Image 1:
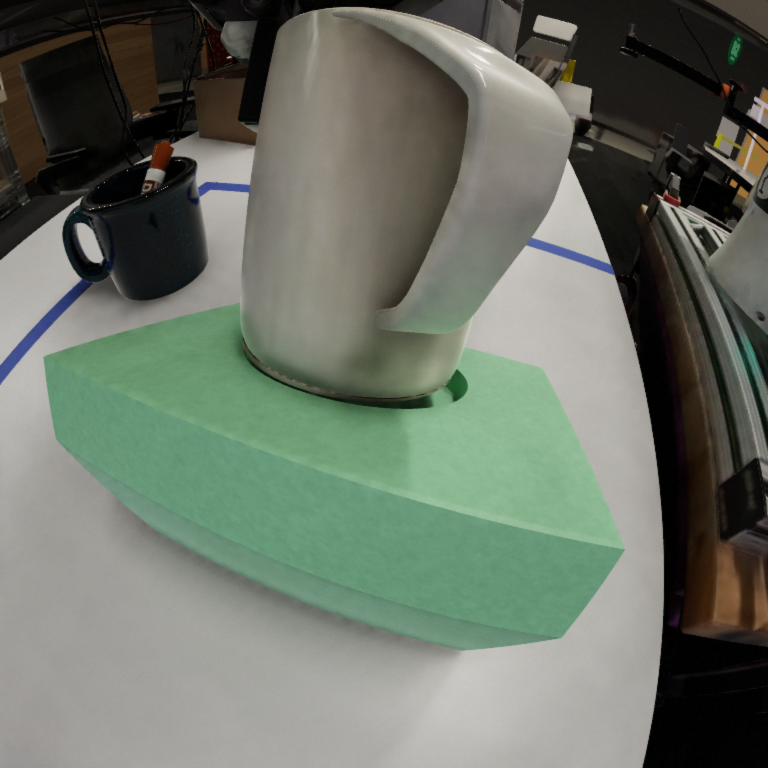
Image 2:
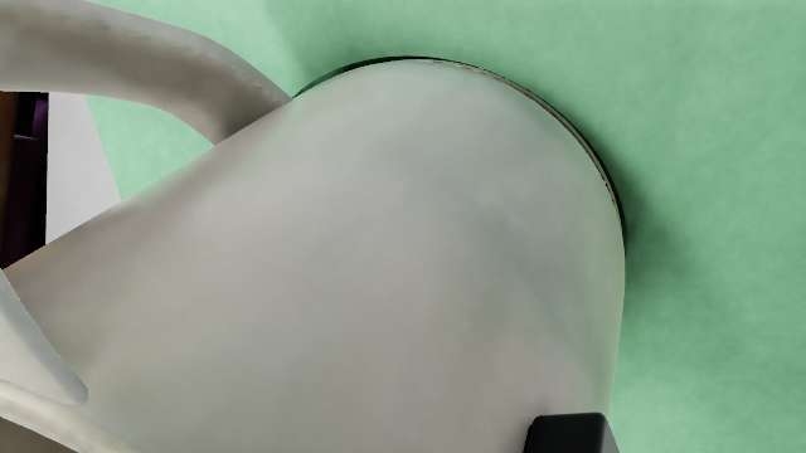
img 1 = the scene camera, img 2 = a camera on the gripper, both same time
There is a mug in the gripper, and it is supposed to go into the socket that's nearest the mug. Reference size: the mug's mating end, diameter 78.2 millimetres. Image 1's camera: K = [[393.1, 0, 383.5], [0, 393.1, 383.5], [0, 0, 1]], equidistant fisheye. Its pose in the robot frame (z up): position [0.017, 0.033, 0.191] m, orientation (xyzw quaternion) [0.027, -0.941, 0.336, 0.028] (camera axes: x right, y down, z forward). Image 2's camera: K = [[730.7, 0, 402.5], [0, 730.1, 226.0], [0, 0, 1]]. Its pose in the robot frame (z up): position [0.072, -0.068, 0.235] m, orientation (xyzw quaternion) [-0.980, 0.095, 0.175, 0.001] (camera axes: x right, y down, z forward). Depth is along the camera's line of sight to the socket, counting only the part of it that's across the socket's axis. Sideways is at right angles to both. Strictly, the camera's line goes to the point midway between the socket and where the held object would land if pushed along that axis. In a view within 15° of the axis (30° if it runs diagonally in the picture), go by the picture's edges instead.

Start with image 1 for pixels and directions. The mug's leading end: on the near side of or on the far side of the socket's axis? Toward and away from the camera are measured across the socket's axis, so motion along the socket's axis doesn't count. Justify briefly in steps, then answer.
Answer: Image 1: leading end at [349, 347], socket at [358, 358]
Image 2: leading end at [434, 238], socket at [428, 239]
Let g be the gap along the axis, d the offset away from image 1's camera, and s the offset to the right in image 1
s ≈ -3.8 mm
In image 1 it looks 3.6 mm out along the axis: 0.95 g + 0.3 d = 3.6
In image 2 it looks 1.1 mm across the axis (right is positive): 0.67 d - 0.75 s = 1.1
Solving: g = 4.6 mm, d = -2.6 mm
Answer: Near side
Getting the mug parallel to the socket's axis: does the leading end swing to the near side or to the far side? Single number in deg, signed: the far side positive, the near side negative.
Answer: -7
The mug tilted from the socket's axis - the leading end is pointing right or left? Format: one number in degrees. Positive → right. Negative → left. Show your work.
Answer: Leading end at [349, 347]
50 mm back along its center line: [374, 207]
If it were straight, that would be at [375, 207]
The difference has a component of 0.7 px left
At about 3.03 px/mm, that's 0.7 / 3.03 = 0.2 mm
Its rear end leans asin(0.2 / 50) = 0° that way
Answer: 0
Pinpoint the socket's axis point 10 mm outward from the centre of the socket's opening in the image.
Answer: [362, 332]
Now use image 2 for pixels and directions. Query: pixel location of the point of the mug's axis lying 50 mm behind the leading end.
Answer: [334, 386]
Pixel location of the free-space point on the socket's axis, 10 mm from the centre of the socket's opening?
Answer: [414, 265]
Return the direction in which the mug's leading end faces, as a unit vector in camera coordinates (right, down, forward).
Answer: [0.34, -0.44, 0.83]
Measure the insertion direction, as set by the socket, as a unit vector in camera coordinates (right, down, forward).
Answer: [0.30, -0.54, 0.79]
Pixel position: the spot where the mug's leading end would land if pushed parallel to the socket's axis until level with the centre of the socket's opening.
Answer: [439, 226]
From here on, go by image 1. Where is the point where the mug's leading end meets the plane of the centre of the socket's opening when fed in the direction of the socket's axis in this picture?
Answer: [347, 359]
